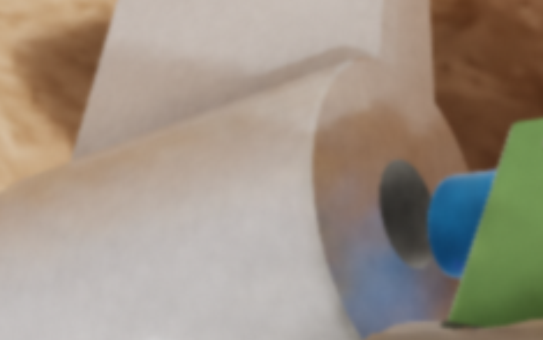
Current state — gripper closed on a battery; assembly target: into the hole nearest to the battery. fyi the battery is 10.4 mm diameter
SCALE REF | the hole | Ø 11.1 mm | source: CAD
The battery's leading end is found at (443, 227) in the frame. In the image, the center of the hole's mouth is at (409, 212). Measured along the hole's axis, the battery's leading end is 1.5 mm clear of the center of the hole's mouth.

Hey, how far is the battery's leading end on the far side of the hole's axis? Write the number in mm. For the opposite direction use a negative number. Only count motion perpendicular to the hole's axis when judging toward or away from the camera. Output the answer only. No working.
+3.7

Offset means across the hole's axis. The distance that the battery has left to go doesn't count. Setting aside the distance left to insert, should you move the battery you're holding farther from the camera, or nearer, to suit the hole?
Nearer

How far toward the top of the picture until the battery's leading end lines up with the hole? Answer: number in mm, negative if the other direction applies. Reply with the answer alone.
+2.4

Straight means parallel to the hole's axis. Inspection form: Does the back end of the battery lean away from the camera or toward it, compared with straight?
The back end leans 6° toward the camera.

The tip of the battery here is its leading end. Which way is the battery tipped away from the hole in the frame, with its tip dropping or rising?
rising
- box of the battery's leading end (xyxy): [416, 177, 468, 278]
